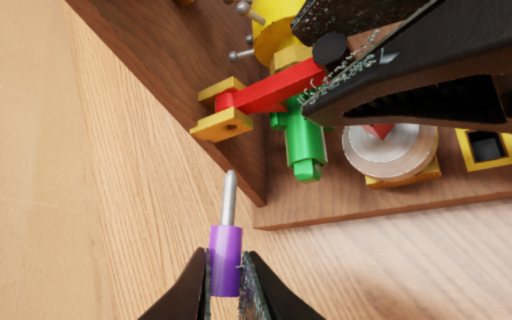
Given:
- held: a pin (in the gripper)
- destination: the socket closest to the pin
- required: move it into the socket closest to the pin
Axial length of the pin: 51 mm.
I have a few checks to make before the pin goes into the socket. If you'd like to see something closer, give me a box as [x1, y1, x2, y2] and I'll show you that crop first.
[160, 80, 340, 260]
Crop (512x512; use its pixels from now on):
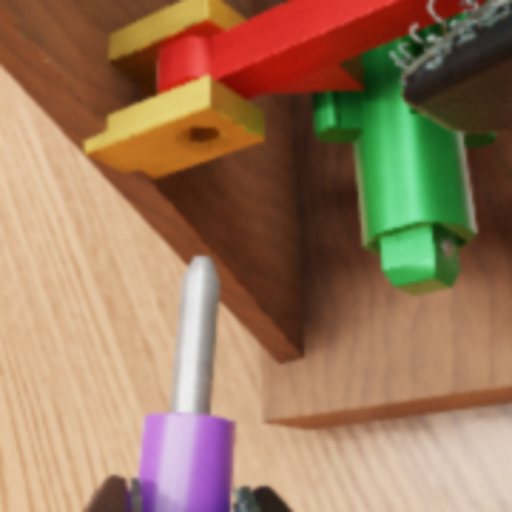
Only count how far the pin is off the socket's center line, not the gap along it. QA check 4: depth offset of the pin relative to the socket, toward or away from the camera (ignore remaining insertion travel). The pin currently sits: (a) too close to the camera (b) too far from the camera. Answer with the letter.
a
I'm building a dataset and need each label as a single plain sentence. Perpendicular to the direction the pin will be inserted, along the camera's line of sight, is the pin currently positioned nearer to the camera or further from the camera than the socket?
It is positioned nearer to the camera.
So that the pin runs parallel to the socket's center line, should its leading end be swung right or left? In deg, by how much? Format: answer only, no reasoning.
6° left
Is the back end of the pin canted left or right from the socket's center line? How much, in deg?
6° left
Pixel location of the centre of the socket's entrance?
(201, 137)
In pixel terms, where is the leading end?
(202, 258)
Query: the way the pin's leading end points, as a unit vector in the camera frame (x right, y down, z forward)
[0.05, -0.93, 0.36]
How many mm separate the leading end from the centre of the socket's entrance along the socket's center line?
23.7 mm
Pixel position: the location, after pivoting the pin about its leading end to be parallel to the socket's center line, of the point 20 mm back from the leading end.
(205, 386)
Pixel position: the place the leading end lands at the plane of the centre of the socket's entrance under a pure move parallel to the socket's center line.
(200, 122)
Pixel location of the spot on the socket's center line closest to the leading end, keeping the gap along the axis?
(203, 269)
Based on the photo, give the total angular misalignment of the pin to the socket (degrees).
6
